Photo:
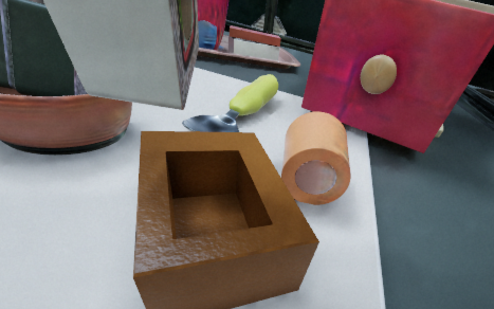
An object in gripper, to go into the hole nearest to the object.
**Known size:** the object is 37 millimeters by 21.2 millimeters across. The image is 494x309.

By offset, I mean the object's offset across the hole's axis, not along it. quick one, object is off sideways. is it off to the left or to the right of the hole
to the left
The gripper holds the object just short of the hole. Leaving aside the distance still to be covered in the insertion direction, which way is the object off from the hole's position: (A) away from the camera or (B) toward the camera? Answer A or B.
A
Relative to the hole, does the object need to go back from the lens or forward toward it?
Forward toward the lens, 21.0 mm.
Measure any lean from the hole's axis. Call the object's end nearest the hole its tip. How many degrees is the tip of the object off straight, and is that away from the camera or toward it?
15°, away from the camera
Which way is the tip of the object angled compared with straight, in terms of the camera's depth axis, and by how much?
Away from the camera, 15°
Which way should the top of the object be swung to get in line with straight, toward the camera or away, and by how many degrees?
Away from the camera, 15°
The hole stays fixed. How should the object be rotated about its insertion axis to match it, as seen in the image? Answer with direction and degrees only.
counterclockwise 14 degrees
